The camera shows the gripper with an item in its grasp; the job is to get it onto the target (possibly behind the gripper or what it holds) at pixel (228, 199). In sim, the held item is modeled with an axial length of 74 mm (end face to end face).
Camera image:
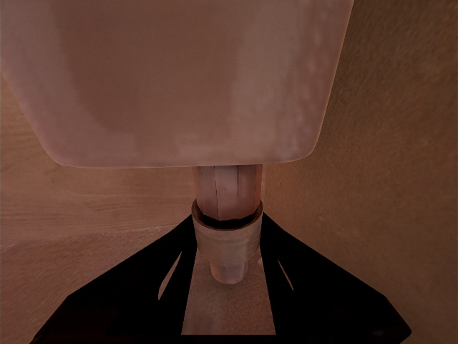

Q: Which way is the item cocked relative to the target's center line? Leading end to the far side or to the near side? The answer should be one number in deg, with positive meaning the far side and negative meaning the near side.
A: -2

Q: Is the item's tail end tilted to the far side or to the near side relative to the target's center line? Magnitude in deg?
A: far side, 2°

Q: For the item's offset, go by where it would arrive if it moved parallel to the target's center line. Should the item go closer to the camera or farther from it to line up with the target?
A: Farther

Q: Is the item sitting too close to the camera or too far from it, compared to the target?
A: Too close
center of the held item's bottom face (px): (227, 203)
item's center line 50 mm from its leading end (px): (228, 252)
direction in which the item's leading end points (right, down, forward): [-0.02, -0.89, -0.46]
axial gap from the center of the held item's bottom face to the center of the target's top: 2 mm
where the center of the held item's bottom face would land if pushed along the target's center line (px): (227, 200)
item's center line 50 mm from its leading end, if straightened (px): (229, 255)
